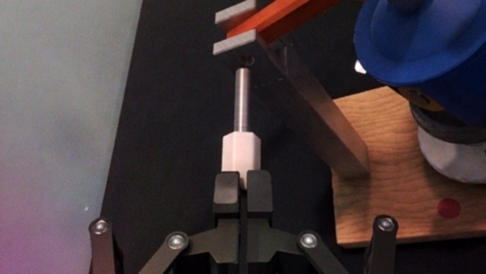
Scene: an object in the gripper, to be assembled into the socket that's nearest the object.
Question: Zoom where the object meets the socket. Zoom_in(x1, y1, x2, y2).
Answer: zoom_in(170, 20, 300, 150)
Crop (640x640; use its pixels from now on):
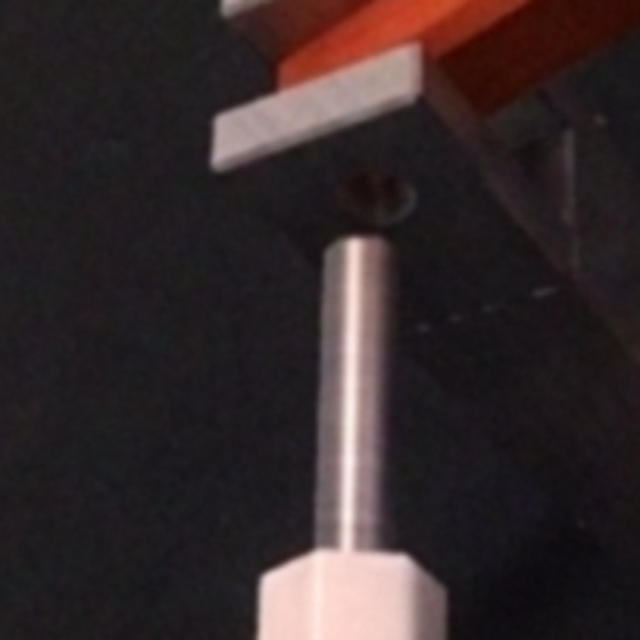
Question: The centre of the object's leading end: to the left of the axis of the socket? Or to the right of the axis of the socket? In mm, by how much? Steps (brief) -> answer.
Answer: Leading end at (362, 247), socket at (372, 198)
Gap along the axis ≈ 8.6 mm
Pushed straight in, it lands at (364, 159)
Its miss has a component of 8.4 px to the left
Scale that way ≈ 11.97 px/mm
Offset = 8.4 / 11.97 = 0.7 mm
Answer: Left, 0.7 mm
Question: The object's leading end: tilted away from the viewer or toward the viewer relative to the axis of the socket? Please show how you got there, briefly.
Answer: If it were straight, the object would be seen about 55° from end-on
It's seen about 62° from end-on
Its back end leans 62 - 55 = 7° away from the viewer, so its leading end points toward the viewer
Answer: Toward
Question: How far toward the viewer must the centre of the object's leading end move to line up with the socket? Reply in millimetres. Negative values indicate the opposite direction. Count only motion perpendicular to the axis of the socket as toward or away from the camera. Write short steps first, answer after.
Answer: Leading end at (362, 247), socket at (372, 198)
Gap along the axis ≈ 8.6 mm
Pushed straight in, it lands at (364, 159)
Its miss has a component of 38.5 px toward the viewer
Scale that way ≈ 7.28 px/mm
Offset = 38.5 / 7.28 = 5.3 mm
Answer: -5.3
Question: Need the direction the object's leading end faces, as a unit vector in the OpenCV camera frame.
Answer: [0.02, -0.94, 0.33]
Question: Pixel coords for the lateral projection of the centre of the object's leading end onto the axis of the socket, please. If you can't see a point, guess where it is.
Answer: (369, 284)
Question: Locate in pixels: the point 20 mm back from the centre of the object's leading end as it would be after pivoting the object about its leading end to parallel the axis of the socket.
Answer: (355, 465)
